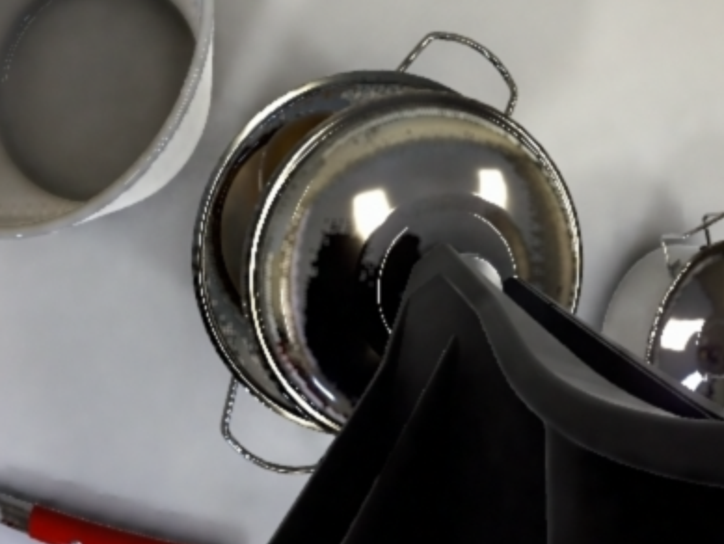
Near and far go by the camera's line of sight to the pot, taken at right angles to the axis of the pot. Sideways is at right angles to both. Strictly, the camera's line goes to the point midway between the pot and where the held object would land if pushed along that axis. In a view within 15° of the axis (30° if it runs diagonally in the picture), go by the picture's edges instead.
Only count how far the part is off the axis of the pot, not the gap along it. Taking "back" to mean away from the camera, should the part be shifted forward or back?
forward
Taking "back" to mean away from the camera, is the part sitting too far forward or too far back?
too far back
